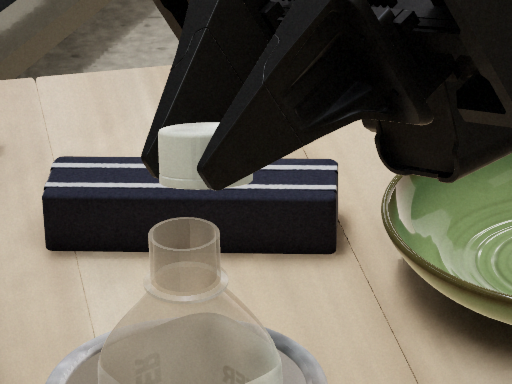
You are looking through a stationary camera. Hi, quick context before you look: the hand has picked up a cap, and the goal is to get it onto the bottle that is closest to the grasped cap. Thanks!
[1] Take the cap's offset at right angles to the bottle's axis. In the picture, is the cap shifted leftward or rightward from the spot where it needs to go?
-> It's shifted rightward.
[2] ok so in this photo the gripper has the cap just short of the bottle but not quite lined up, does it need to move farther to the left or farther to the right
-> farther to the left
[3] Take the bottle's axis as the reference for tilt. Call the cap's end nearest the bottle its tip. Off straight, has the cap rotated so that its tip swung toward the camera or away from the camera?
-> Toward the camera
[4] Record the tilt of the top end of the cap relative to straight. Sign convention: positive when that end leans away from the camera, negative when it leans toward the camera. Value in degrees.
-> 18°
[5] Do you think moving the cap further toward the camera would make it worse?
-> No
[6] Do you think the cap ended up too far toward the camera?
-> No
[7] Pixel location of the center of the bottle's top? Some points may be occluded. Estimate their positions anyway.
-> [183, 233]
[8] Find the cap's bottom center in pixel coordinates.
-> [206, 182]
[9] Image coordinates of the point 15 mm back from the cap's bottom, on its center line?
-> [204, 139]
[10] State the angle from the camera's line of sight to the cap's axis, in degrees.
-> 81°
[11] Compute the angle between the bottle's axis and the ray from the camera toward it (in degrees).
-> 62°
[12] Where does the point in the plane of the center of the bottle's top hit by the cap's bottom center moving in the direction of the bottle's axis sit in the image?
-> [207, 223]
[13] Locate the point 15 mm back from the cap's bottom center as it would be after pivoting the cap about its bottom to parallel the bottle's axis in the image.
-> [204, 143]
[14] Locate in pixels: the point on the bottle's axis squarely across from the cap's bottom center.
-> [182, 192]
